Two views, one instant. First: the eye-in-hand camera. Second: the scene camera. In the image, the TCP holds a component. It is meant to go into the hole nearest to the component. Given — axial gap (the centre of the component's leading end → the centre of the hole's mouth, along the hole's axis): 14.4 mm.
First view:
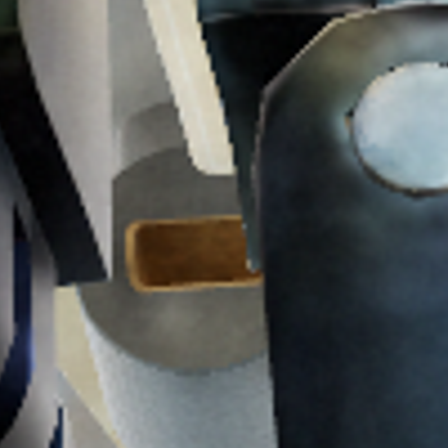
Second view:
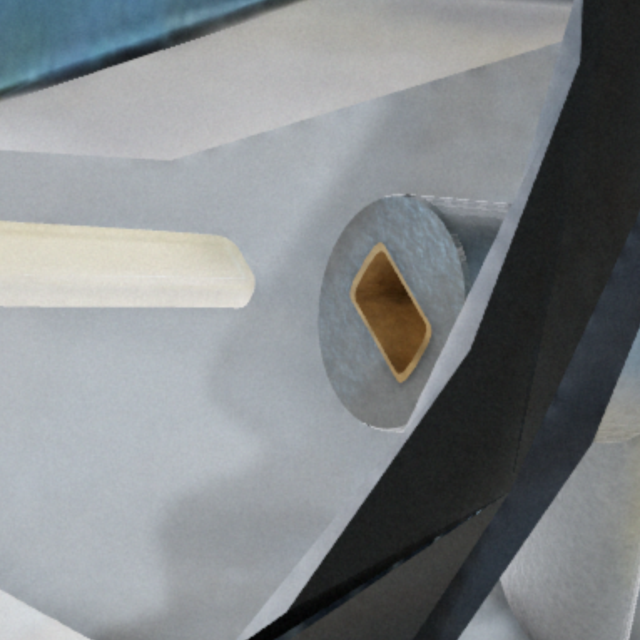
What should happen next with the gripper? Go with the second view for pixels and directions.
Move the component 2.5 mm down in the image and 3.2 mm closer to the camera. Then slide it straight in.
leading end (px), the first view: (238, 160)
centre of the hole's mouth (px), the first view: (199, 252)
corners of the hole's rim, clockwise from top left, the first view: (133, 226), (261, 217), (265, 279), (134, 288)
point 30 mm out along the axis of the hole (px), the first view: (170, 59)
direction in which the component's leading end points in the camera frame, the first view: [0.05, 0.57, 0.82]
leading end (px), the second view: (241, 272)
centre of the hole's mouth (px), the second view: (390, 312)
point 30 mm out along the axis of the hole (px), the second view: (114, 291)
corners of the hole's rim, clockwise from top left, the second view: (381, 246), (431, 332), (399, 378), (350, 292)
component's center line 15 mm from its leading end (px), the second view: (104, 264)
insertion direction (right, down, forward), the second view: [0.78, 0.05, 0.62]
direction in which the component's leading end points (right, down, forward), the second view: [0.76, 0.03, 0.65]
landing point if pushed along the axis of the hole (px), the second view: (370, 282)
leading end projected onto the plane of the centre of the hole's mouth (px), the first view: (247, 245)
